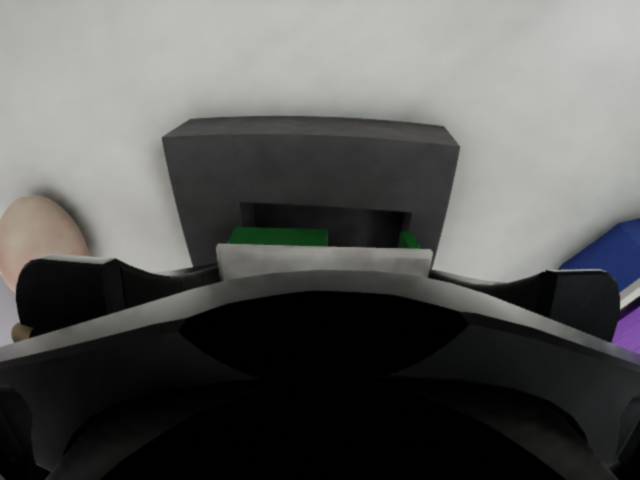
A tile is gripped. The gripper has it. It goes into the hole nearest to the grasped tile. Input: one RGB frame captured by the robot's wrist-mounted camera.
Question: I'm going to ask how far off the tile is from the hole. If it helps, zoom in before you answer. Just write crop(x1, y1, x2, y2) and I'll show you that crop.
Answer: crop(180, 120, 530, 470)
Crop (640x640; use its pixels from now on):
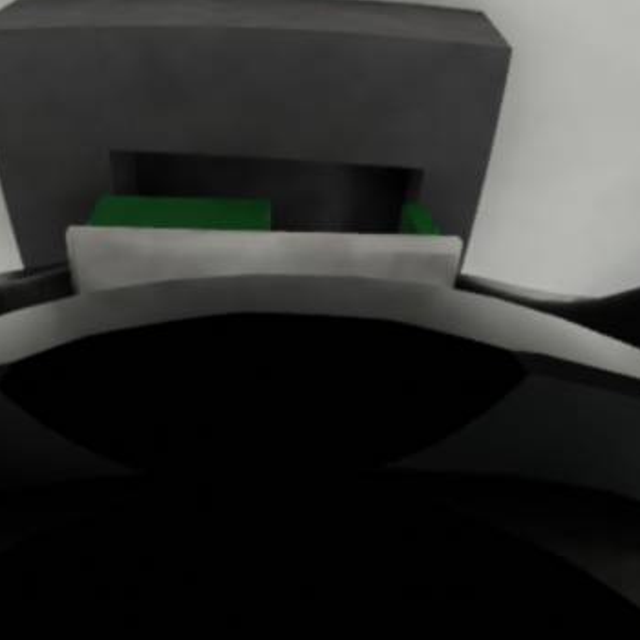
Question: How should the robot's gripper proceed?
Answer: Tilt the tile's back end 5° left and 11° farther from the camera, pivoting on its leading end. Move the tile 1.1 mm left and 3.7 mm closer to the camera. Then push it straight in.
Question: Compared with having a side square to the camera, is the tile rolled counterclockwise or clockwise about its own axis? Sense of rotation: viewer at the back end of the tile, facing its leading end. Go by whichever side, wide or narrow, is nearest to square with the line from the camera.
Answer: Clockwise
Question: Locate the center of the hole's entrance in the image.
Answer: (262, 258)
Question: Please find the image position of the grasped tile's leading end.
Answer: (259, 308)
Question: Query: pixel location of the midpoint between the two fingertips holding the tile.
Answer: (259, 326)
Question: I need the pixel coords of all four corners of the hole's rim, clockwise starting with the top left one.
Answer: (108, 149), (424, 169), (388, 346), (137, 325)
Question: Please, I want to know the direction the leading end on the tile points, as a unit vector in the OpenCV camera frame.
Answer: [0.00, -0.43, 0.90]
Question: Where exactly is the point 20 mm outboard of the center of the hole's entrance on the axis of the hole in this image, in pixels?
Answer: (250, 329)
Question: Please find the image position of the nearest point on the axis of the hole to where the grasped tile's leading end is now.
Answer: (256, 294)
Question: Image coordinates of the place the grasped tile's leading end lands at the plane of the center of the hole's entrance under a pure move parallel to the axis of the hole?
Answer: (264, 273)
